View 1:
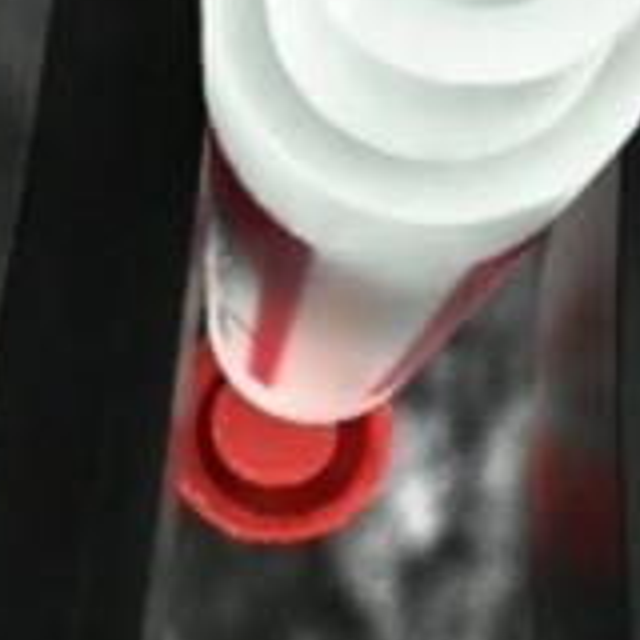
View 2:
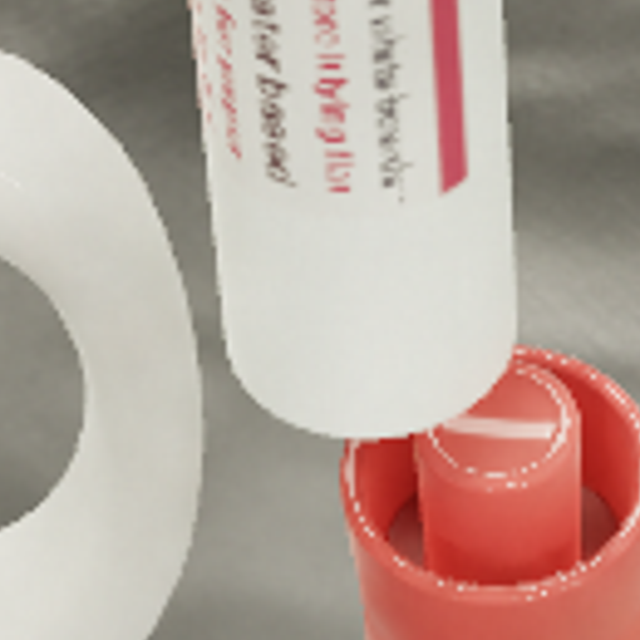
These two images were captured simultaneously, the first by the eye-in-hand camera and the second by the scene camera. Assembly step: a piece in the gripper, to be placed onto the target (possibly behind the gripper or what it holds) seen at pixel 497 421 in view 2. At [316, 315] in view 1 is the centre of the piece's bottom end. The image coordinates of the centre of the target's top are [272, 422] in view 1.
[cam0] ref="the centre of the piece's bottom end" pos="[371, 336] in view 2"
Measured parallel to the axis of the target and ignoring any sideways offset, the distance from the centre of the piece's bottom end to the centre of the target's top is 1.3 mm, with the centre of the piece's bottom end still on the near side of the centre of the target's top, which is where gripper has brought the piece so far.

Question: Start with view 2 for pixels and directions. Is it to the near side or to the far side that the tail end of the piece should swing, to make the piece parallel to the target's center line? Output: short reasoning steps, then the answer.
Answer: Leading end at [371, 336]
20 mm back along its center line: [353, 95]
If it were straight, that would be at [355, 120]
The difference has a component of 25.8 px to the far side
At about 13.93 px/mm, that's 25.8 / 13.93 = 1.9 mm
Its tail end leans asin(1.9 / 20) = 5° that way, so its leading end points to the near side
Final answer: near side
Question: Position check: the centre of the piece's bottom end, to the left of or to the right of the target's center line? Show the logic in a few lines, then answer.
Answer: Leading end at [371, 336], target at [497, 421]
Gap along the axis ≈ 1.3 mm
Pushed straight on, it lands at [372, 350]
Its miss has a component of 119.5 px left
Scale that way ≈ 17.25 px/mm
Offset = 119.5 / 17.25 = 6.9 mm
Final answer: left
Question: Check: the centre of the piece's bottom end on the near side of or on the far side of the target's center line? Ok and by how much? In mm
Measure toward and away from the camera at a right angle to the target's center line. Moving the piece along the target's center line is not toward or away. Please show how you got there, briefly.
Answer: Leading end at [371, 336], target at [497, 421]
Gap along the axis ≈ 1.3 mm
Pushed straight on, it lands at [372, 350]
Its miss has a component of 79.2 px to the far side
Scale that way ≈ 13.84 px/mm
Offset = 79.2 / 13.84 = 5.7 mm
Final answer: far side, 5.7 mm
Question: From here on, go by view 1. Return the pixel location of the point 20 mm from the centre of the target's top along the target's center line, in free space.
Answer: [254, 409]
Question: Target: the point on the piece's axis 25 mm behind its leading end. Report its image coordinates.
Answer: [334, 268]
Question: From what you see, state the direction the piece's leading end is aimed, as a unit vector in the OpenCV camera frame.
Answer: [-0.02, 0.15, 0.99]
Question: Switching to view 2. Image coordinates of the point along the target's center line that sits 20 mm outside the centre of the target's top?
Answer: [486, 207]
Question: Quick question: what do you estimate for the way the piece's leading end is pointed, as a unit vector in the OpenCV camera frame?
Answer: [0.04, 0.67, 0.74]
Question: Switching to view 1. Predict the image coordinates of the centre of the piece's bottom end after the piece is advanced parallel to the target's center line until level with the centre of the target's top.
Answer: [316, 317]
